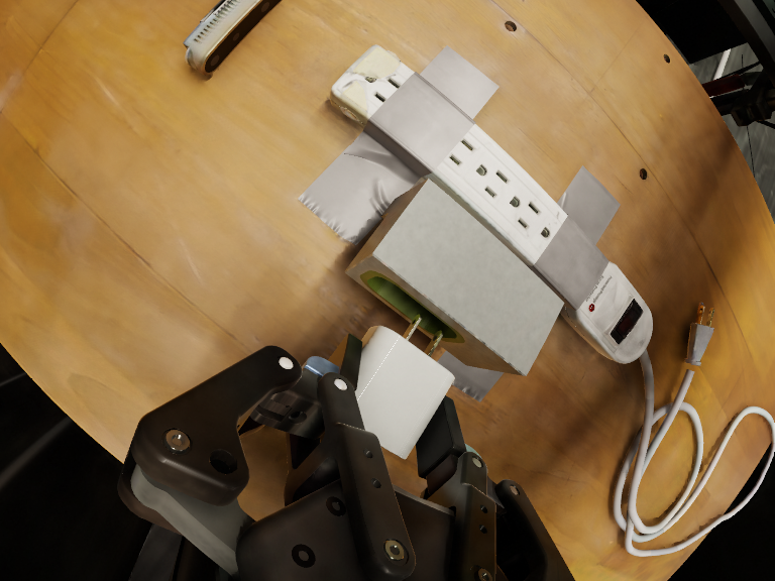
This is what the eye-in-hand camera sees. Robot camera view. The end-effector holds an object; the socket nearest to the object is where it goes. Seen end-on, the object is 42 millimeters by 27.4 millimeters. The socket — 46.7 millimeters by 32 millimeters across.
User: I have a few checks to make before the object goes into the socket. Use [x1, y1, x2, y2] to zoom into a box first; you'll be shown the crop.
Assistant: [310, 210, 570, 470]
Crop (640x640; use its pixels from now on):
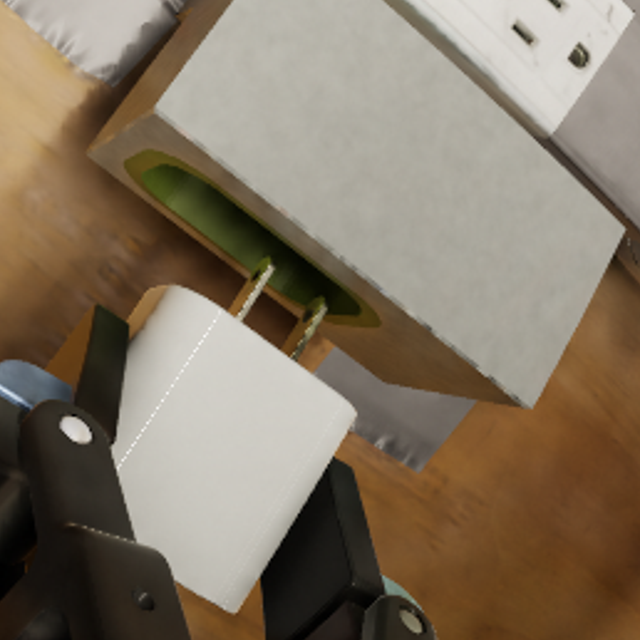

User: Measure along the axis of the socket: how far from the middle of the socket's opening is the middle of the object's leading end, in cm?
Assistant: 0.1 cm

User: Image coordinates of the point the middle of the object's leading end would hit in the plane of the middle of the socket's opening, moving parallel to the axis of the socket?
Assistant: (300, 274)

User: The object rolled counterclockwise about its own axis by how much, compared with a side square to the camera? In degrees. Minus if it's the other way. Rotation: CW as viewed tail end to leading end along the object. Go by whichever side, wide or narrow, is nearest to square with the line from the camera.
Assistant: -19

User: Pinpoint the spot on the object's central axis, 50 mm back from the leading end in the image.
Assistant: (150, 512)

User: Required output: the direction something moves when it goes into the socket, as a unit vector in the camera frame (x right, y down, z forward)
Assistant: [0.56, -0.79, 0.24]

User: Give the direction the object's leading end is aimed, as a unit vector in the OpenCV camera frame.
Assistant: [0.53, -0.79, 0.31]

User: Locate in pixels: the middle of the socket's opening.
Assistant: (249, 244)

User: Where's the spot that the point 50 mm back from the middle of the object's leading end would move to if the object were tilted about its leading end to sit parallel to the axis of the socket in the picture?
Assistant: (143, 507)

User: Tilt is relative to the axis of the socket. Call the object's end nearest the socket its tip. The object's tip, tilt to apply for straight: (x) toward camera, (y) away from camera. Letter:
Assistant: x

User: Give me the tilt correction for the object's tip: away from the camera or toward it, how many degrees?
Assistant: Toward the camera, 4°

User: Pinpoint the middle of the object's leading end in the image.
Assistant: (297, 279)

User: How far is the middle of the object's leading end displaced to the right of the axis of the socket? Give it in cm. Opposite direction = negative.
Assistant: 1.1

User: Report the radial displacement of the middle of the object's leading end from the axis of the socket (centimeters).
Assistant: 1.1 cm
